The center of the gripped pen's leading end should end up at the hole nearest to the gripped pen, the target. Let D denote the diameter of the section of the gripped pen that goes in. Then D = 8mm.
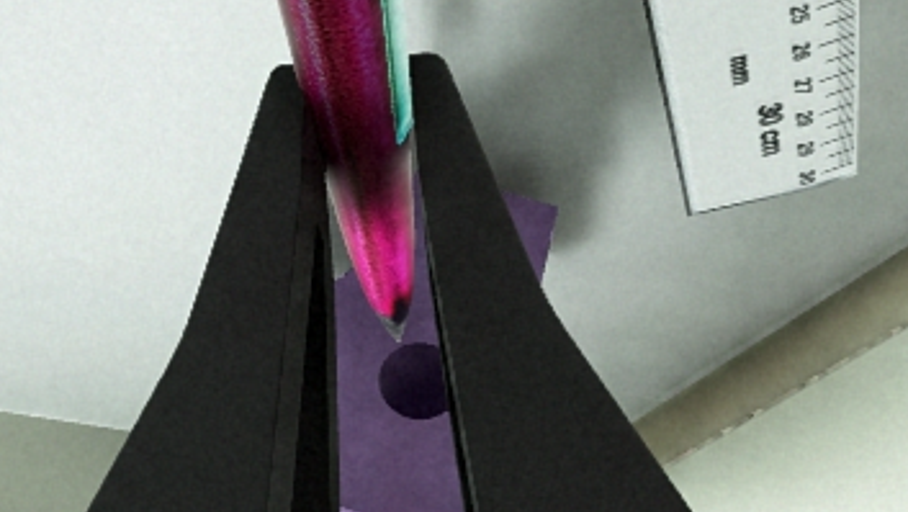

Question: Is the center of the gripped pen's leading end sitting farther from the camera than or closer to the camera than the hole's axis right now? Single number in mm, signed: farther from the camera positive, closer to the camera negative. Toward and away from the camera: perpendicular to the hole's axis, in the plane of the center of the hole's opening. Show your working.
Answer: Leading end at (398, 338), hole at (420, 380)
Gap along the axis ≈ 7.1 mm
Pushed straight in, it lands at (396, 359)
Its miss has a component of 18.9 px farther from the camera
Scale that way ≈ 5.61 px/mm
Offset = 18.9 / 5.61 = 3.4 mm
Answer: +3.4
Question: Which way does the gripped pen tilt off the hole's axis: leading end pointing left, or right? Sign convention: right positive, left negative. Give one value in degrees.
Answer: +4
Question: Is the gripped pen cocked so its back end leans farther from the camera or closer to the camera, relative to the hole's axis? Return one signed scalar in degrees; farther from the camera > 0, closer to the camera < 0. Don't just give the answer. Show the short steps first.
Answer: If it were straight, the gripped pen would be seen about 28° from end-on
It's seen about 17° from end-on
Its back end leans 28 - 17 = 11° closer to the camera, so its leading end points farther from the camera
Answer: -11
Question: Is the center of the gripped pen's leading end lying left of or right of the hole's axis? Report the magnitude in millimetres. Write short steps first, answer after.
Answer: Leading end at (398, 338), hole at (420, 380)
Gap along the axis ≈ 7.1 mm
Pushed straight in, it lands at (396, 359)
Its miss has a component of 25.0 px left
Scale that way ≈ 6.07 px/mm
Offset = 25.0 / 6.07 = 4.1 mm
Answer: left, 4.1 mm
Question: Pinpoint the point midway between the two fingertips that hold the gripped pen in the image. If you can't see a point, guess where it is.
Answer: (362, 85)
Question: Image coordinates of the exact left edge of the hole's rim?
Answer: (378, 376)
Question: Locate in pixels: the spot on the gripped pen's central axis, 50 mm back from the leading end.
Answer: (376, 217)
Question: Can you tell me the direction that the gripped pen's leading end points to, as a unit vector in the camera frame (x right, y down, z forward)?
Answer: [0.02, 0.50, 0.86]
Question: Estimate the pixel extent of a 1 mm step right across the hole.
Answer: 6.1
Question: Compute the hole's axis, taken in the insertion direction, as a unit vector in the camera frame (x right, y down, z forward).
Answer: [-0.06, 0.66, 0.74]
